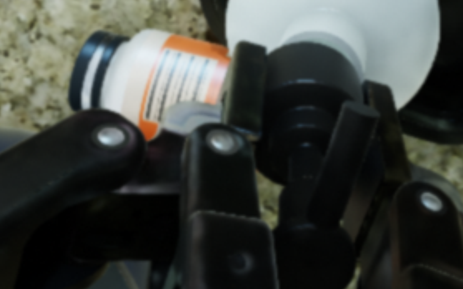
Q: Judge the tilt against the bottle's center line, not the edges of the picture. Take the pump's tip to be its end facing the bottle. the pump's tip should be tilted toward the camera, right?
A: no

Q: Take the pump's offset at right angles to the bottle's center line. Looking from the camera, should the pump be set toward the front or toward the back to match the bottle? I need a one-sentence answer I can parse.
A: It should be set toward the front.

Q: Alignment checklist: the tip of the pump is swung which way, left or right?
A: left

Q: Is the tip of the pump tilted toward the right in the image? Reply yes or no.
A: no

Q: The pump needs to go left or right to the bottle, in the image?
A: Right

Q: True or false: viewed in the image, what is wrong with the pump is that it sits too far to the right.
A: False
